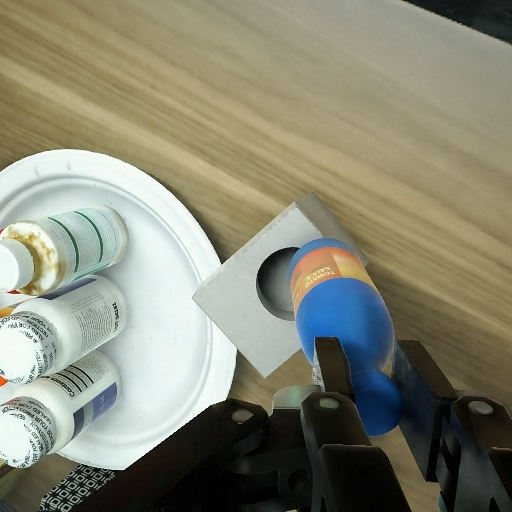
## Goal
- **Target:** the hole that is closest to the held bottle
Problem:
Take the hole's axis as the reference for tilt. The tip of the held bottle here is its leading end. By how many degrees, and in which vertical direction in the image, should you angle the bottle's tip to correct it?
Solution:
10° down
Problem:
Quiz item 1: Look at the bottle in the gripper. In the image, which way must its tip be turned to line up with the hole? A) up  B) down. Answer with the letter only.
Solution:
B
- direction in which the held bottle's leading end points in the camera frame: [-0.01, -0.31, 0.95]
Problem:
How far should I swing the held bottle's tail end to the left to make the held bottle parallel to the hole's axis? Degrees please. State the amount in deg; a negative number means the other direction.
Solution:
+2
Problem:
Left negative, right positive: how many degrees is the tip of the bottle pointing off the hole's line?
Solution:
-2°
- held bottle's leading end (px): (325,272)
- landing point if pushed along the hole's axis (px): (324,270)
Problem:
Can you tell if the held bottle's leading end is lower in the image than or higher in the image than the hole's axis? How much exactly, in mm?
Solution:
higher, 6.3 mm
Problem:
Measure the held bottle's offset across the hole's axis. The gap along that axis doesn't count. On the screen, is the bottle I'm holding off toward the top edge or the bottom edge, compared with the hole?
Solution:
top
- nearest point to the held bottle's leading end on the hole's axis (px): (293,286)
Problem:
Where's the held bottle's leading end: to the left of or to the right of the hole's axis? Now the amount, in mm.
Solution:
right, 13.7 mm
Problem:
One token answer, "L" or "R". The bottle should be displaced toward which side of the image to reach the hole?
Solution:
L
